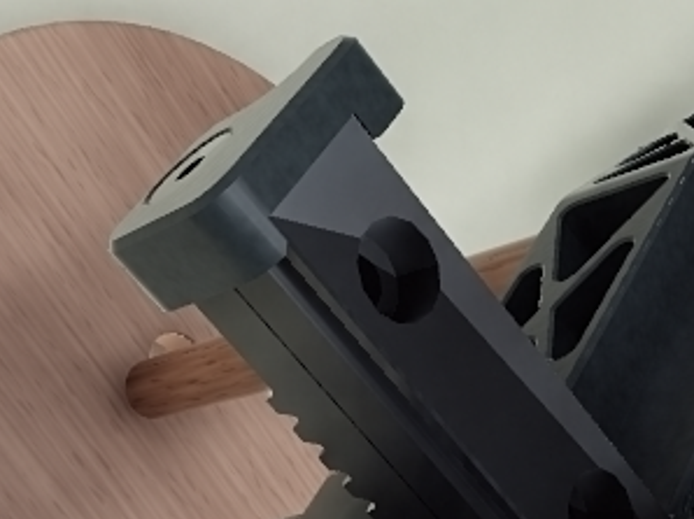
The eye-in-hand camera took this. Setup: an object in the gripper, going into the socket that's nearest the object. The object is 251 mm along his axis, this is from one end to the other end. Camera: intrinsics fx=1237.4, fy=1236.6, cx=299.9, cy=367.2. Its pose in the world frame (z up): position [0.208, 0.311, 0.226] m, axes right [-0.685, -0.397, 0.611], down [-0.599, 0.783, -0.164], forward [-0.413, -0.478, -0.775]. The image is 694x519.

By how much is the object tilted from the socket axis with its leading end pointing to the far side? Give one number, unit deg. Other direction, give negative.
1

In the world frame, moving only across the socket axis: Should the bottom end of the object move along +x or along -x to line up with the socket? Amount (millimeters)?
-x, 2.4 mm

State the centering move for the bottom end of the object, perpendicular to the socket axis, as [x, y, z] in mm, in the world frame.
[-2.4, -8.6, 0.0]

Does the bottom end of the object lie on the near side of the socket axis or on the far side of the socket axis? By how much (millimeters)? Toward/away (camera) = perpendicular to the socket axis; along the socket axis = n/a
Near side, 8.2 mm

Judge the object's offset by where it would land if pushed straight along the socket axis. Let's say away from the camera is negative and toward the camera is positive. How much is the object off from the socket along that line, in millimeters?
+8.2 mm

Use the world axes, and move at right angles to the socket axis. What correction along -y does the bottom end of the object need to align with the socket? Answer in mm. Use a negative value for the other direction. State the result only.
8.6

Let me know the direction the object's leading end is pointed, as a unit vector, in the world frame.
[-0.01, -0.02, -1.00]

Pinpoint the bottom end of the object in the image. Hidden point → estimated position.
[150, 389]

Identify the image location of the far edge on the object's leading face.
[174, 381]

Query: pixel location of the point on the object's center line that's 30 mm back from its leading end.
[233, 366]

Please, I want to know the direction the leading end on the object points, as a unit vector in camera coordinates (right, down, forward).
[-0.60, 0.15, 0.79]

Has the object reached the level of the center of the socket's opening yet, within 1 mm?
Yes

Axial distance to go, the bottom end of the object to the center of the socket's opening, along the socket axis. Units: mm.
0.3 mm

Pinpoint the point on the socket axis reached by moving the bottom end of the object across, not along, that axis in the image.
[178, 363]

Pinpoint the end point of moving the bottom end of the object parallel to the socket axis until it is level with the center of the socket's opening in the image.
[149, 389]

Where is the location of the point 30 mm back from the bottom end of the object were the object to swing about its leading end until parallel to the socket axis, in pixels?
[236, 364]
